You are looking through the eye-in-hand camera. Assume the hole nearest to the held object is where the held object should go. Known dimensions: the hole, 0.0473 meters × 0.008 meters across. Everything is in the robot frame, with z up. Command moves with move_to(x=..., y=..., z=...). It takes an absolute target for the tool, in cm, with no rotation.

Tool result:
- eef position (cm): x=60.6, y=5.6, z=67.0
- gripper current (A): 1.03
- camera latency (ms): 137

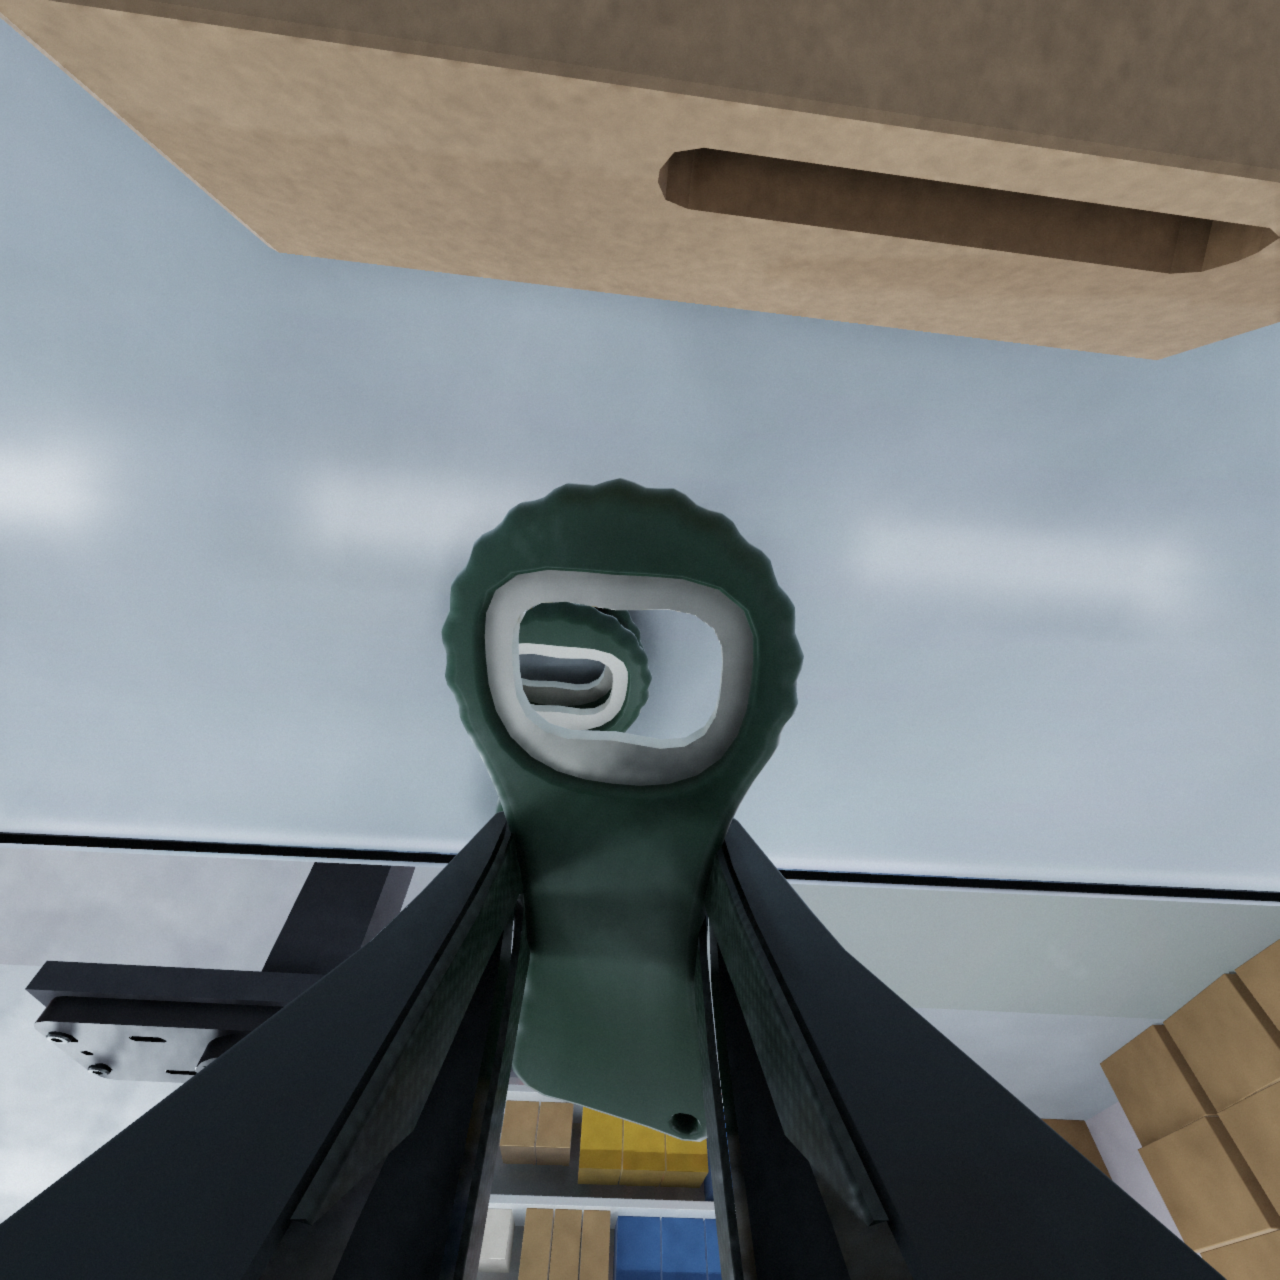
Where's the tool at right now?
x=60.6, y=5.6, z=67.0
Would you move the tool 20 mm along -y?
move_to(x=60.6, y=3.6, z=67.0)
